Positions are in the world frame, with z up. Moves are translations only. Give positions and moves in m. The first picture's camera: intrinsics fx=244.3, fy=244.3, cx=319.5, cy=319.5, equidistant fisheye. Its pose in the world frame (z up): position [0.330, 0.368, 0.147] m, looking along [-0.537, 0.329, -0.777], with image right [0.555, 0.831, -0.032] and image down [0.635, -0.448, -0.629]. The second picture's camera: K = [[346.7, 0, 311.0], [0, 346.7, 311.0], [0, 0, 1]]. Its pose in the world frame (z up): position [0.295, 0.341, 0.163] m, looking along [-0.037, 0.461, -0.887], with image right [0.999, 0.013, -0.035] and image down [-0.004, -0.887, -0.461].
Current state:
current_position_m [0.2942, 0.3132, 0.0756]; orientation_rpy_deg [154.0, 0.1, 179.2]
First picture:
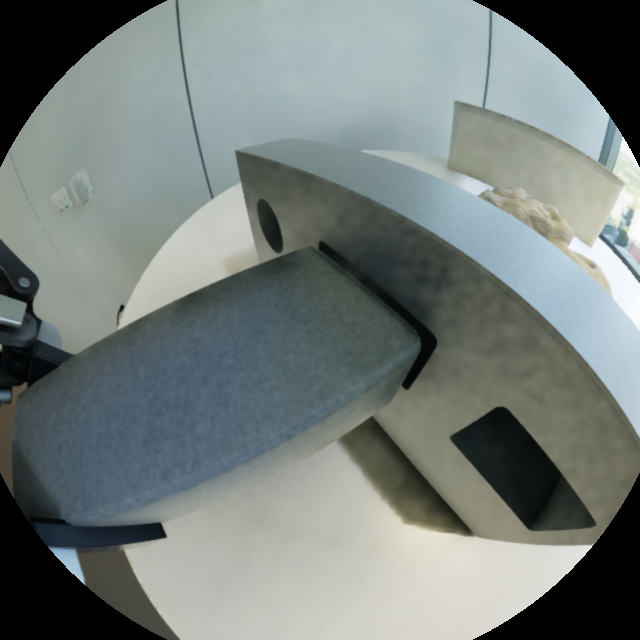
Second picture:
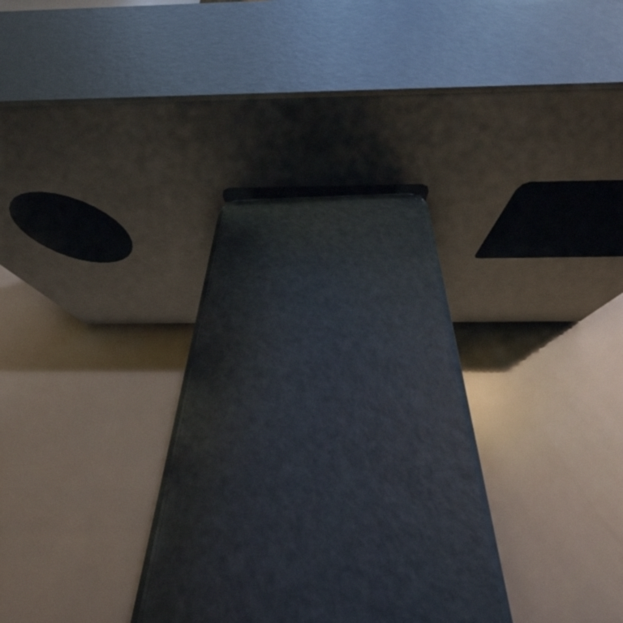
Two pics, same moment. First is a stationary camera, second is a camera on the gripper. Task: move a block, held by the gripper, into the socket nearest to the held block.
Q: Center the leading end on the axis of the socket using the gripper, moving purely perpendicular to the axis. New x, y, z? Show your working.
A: Now at [0.2942, 0.3132, 0.0756]
Move by [0.0000, 0.0000, -0.0001]
x: 0.2942 + 0.0000 = 0.2942
y: 0.3132 + 0.0000 = 0.3132
z: 0.0756 - 0.0001 = 0.0755
Answer: [0.2942, 0.3132, 0.0755]
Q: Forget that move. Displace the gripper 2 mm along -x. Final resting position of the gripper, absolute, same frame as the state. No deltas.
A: [0.2922, 0.3132, 0.0756]
